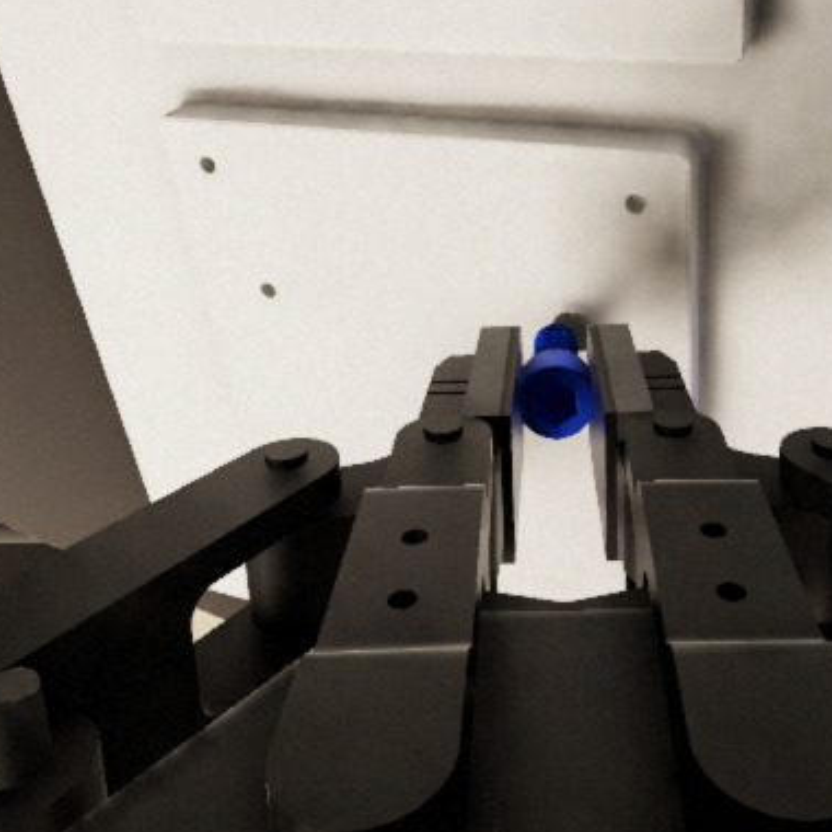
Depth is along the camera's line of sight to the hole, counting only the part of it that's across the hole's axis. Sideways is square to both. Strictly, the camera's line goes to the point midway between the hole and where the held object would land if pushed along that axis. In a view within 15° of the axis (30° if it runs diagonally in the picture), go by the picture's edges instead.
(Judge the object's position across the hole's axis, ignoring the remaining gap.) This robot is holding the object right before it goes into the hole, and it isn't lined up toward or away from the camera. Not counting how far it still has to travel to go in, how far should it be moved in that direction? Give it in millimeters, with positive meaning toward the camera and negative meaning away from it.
+1 mm
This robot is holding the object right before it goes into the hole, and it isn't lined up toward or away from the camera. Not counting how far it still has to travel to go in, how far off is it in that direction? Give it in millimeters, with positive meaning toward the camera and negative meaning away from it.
-1 mm
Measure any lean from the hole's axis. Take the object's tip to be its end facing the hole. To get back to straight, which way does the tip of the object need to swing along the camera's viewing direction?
Toward the camera
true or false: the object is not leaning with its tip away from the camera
false
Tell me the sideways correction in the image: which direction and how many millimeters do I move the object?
Right, 2 mm
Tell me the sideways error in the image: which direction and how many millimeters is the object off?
Left, 2 mm
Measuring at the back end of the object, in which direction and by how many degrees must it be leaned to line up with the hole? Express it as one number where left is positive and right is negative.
+9.9°
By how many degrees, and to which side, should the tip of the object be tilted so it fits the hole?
9.9° to the right
